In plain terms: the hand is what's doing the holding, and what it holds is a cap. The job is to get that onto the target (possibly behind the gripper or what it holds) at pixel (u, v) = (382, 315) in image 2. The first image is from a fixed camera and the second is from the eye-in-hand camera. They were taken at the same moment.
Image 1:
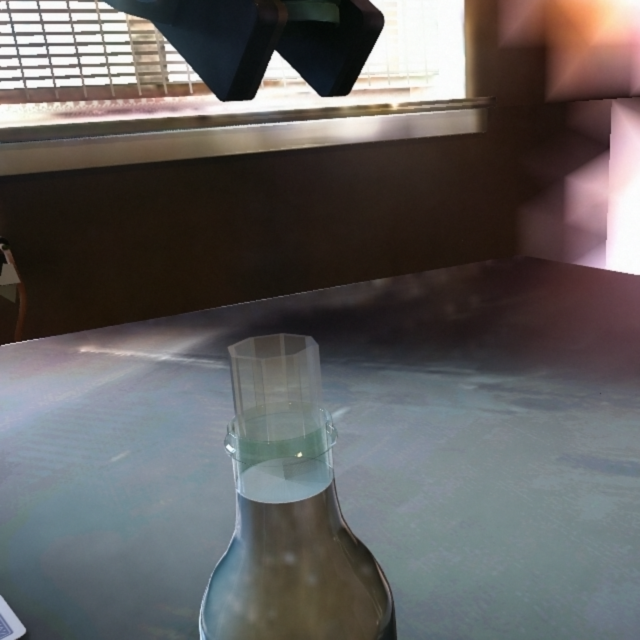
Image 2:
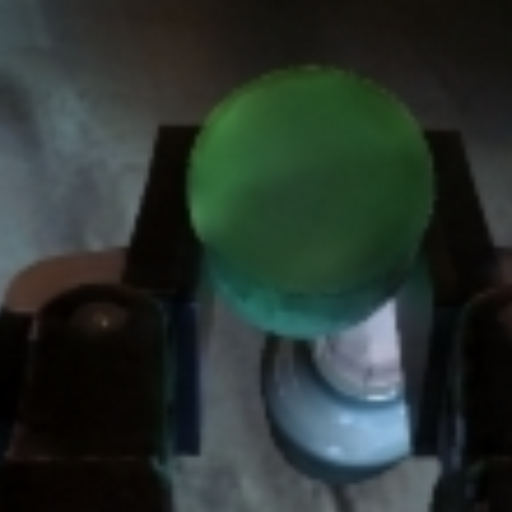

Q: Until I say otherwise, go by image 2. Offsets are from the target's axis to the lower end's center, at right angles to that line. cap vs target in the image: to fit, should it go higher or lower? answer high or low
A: high
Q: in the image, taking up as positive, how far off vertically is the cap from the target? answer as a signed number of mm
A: -3.1 mm
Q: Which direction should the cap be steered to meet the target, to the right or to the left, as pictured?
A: It should be steered to the right.
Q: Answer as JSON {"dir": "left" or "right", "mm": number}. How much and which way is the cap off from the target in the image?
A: {"dir": "left", "mm": 14.8}
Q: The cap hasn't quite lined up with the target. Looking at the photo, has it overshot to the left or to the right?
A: It has overshot to the left.
